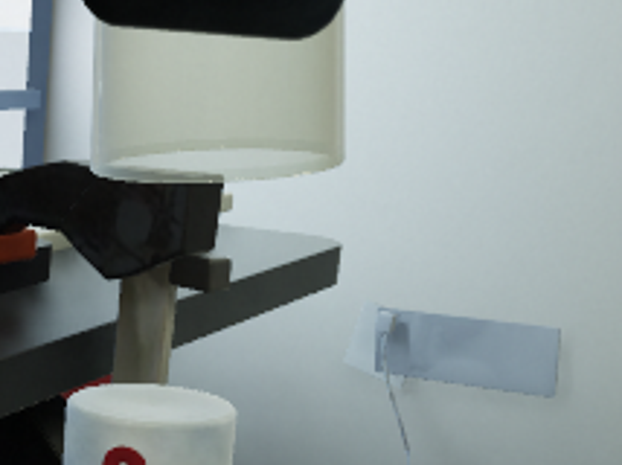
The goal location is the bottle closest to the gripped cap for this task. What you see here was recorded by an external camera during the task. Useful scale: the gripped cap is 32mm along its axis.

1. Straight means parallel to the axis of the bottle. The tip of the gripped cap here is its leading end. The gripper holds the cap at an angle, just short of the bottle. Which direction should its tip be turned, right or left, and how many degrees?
Left, 5 degrees
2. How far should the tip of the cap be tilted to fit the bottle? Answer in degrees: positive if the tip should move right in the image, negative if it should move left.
-5°
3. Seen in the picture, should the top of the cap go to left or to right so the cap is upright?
right
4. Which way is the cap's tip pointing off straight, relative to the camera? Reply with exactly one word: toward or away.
away
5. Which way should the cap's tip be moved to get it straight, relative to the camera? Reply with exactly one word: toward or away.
toward
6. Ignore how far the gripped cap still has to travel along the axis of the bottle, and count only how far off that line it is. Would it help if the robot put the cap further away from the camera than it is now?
No
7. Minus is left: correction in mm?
-4.0 mm
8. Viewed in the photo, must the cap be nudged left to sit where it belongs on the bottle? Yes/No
Yes
